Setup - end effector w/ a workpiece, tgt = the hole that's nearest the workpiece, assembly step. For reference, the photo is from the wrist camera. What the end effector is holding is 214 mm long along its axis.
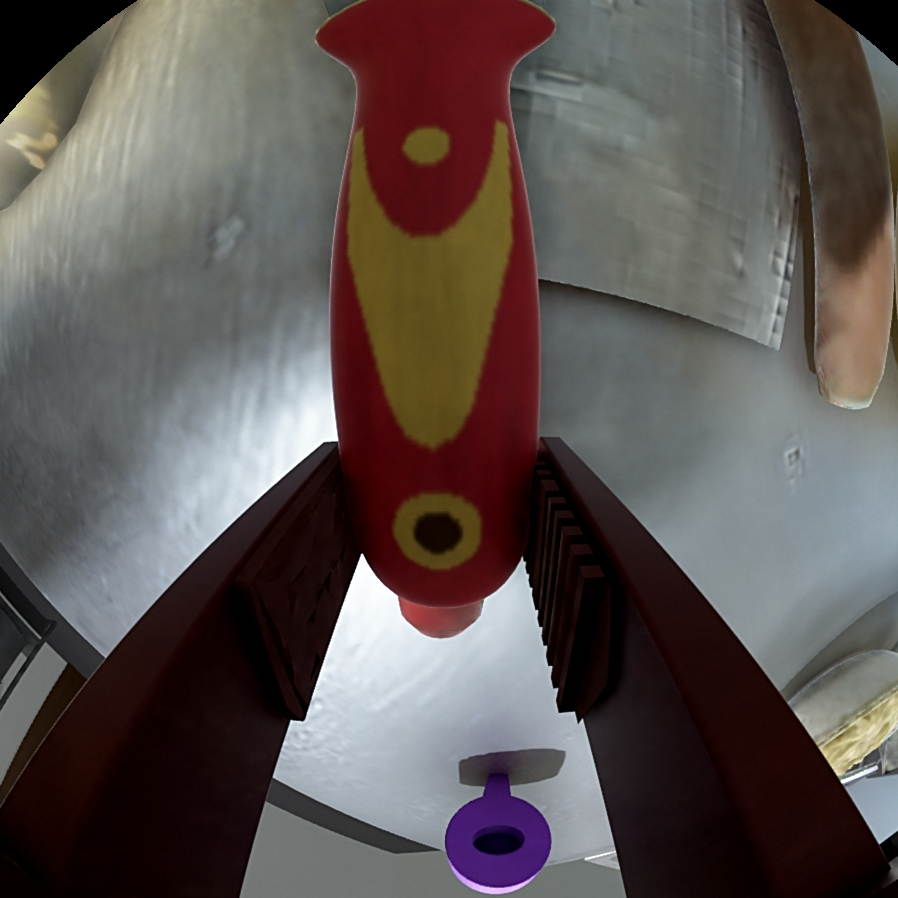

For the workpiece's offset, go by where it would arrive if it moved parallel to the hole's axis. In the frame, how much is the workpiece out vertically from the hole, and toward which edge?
9.9 mm, toward the bottom edge
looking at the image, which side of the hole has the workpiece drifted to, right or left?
left
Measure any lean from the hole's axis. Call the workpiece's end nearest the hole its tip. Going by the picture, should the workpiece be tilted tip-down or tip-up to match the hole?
tip-up
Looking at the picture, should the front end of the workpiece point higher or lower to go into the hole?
higher
